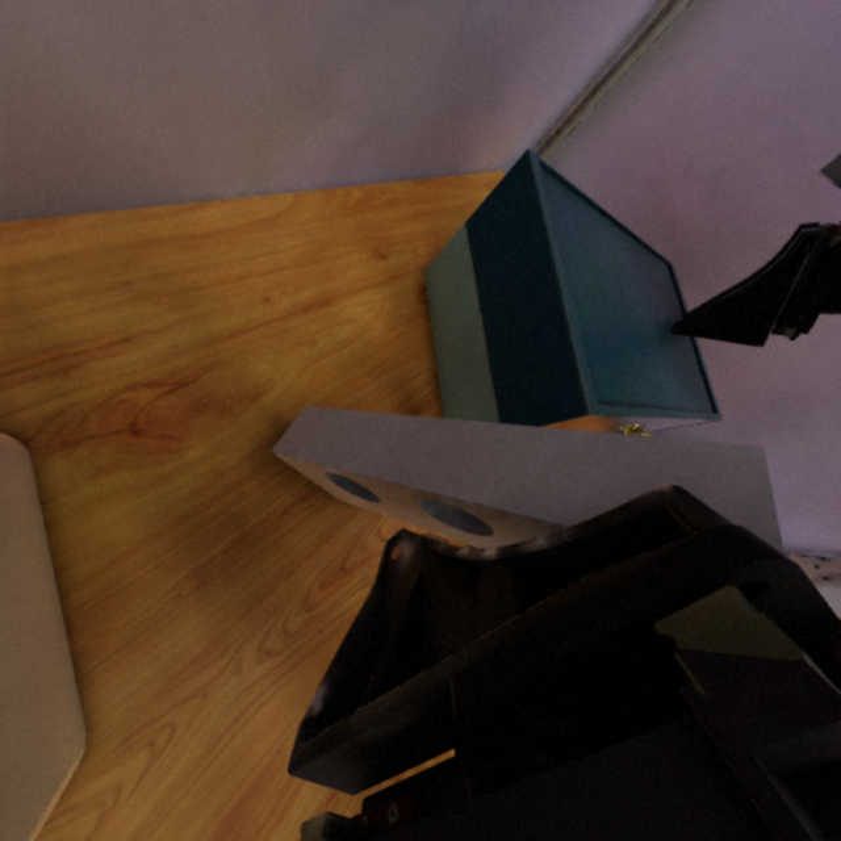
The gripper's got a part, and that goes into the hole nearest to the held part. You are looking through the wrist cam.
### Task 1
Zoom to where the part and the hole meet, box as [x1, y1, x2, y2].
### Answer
[380, 440, 540, 600]
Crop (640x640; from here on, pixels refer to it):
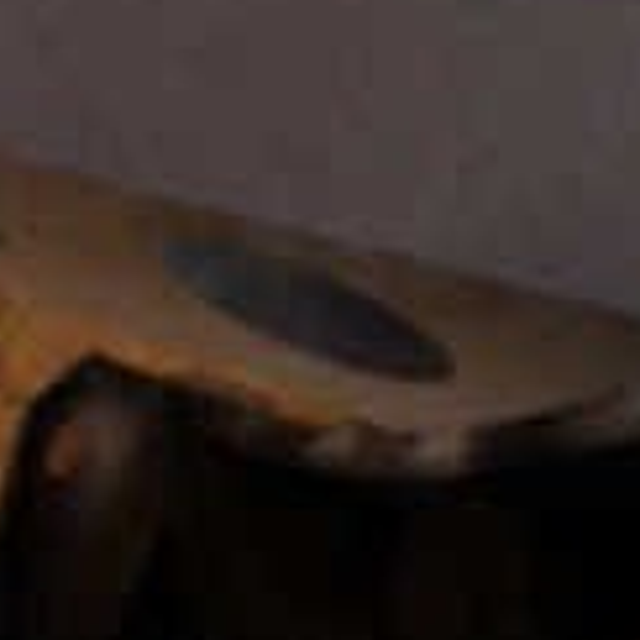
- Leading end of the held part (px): (265, 395)
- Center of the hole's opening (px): (298, 312)
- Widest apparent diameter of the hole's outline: 329 px
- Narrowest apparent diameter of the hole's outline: 78 px
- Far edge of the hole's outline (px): (287, 345)
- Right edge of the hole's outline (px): (454, 378)
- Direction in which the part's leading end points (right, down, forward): [0.52, -0.77, 0.37]
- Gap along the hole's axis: 11.7 mm
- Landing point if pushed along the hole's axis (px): (297, 304)

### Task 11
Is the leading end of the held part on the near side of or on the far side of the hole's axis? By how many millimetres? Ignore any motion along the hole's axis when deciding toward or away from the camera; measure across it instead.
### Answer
Can't tell exactly from this view: probably between 10.0 mm to the near side and 2.0 mm to the far side. A closer look or another angle would help.

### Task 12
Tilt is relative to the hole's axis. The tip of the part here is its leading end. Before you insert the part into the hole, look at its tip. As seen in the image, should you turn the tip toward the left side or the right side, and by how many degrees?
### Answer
The left side, 8 degrees

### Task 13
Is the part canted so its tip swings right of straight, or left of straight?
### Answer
Right

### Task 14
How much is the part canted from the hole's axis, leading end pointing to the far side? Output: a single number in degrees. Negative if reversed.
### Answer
-4
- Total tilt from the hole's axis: 9 degrees
